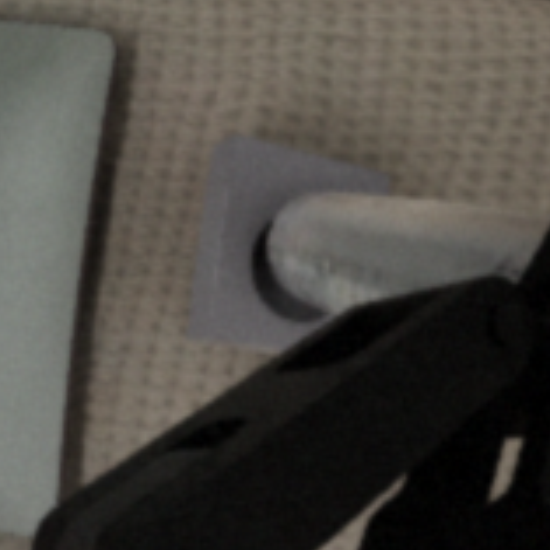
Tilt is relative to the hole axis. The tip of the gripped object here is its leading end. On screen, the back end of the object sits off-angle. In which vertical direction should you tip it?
Up

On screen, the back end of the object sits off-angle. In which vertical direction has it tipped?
Down

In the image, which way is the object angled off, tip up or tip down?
Tip up

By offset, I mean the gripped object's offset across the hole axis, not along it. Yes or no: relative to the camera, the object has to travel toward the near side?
Yes

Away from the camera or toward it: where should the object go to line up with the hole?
Toward it

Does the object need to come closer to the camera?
Yes.

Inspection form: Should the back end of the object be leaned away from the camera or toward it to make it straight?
The back end should be leaned 9.6° away from the camera.

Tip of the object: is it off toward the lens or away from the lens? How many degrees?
Away from the lens, 9.6°

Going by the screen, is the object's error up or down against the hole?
The error is up on the screen.
